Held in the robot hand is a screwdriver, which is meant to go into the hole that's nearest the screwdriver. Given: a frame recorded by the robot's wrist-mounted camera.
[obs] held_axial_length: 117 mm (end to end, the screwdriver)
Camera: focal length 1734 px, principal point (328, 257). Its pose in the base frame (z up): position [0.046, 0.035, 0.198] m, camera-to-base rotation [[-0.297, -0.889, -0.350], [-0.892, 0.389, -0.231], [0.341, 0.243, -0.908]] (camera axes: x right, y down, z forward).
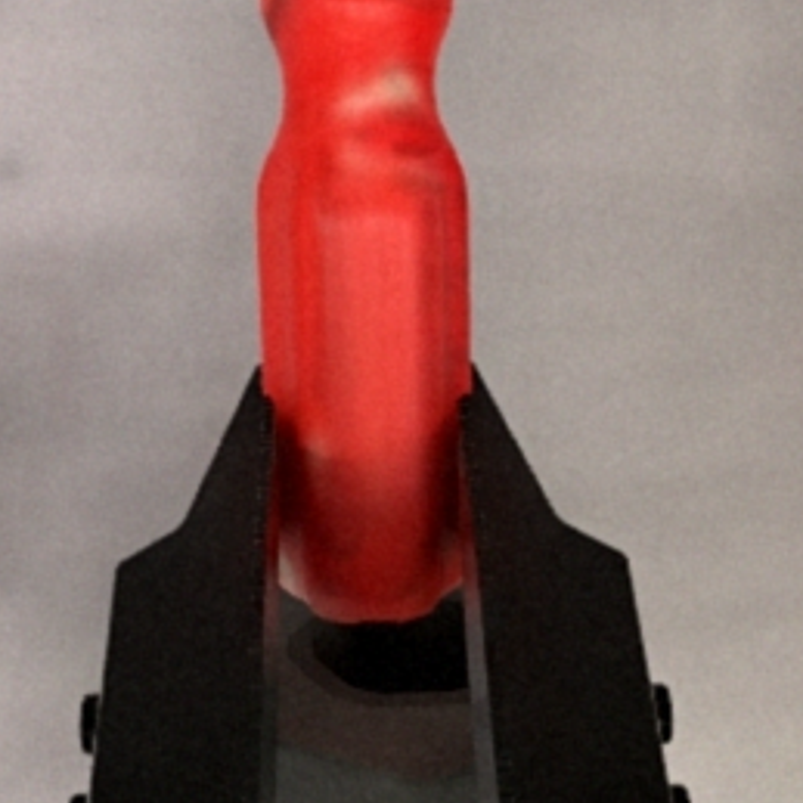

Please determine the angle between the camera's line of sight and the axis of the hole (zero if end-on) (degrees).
62 degrees
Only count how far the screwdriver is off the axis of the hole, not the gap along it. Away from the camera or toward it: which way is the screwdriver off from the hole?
toward
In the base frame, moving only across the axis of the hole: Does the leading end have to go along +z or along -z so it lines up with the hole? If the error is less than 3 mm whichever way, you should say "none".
-z
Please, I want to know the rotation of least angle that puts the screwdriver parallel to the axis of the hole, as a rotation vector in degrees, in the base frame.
[0, 0, 0]
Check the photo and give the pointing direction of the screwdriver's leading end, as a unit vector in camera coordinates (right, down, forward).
[0.03, 0.96, 0.27]
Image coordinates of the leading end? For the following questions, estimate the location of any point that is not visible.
(372, 597)
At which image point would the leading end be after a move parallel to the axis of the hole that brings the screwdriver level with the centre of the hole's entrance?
(374, 670)
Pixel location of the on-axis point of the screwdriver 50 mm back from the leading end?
(360, 128)
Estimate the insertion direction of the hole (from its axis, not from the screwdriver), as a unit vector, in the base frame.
[-0.96, 0.28, 0.00]
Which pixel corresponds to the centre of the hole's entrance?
(412, 643)
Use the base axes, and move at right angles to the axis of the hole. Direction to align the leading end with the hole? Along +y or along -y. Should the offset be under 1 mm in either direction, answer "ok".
-y
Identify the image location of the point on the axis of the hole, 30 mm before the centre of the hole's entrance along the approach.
(406, 384)
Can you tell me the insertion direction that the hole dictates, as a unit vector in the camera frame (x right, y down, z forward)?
[0.03, 0.96, 0.27]
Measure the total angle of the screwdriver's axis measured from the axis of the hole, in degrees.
0 degrees
